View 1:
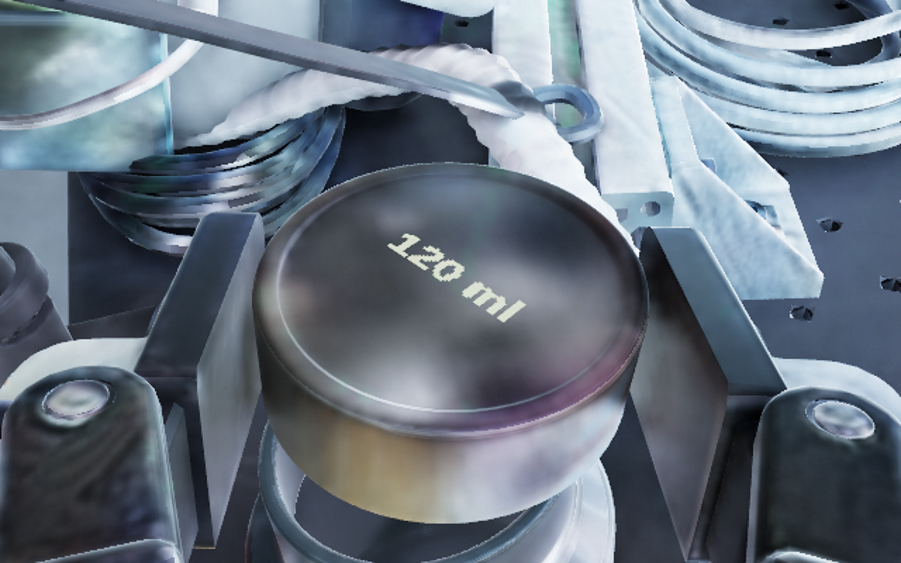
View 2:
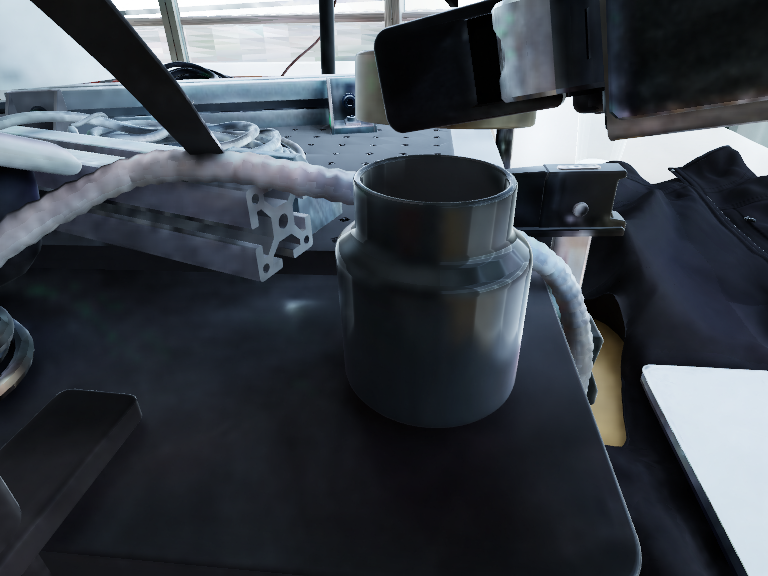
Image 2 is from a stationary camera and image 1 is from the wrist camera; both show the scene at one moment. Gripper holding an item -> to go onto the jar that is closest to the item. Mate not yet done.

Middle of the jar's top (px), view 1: [415, 430]
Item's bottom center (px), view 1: [446, 367]
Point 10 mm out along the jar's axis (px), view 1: [407, 383]
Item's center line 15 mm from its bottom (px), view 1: [453, 283]
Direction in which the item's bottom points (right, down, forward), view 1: [-0.06, 0.75, 0.66]
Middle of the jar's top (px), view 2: [433, 174]
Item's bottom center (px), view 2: [442, 121]
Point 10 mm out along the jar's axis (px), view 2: [434, 138]
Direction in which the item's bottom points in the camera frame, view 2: [-0.02, 0.92, 0.39]
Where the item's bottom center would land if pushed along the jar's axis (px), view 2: [440, 169]
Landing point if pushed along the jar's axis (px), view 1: [454, 430]
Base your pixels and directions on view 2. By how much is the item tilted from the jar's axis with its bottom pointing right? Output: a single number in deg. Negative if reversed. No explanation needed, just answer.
-1.7
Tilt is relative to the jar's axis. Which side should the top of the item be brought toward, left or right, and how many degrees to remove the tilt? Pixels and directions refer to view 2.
Left, 1.7°
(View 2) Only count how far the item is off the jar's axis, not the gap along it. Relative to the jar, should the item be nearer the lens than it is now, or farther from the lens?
Nearer
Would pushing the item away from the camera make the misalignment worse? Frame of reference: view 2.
Yes
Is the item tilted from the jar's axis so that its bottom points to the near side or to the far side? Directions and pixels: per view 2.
Near side
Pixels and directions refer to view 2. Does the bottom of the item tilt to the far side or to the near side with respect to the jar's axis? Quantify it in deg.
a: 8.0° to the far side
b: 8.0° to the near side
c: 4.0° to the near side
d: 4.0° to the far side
b
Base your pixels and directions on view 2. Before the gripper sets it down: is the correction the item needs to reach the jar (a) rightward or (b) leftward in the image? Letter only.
b
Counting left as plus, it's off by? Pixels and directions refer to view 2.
-2 mm
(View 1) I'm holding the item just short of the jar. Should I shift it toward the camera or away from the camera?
I should shift it away from the camera.
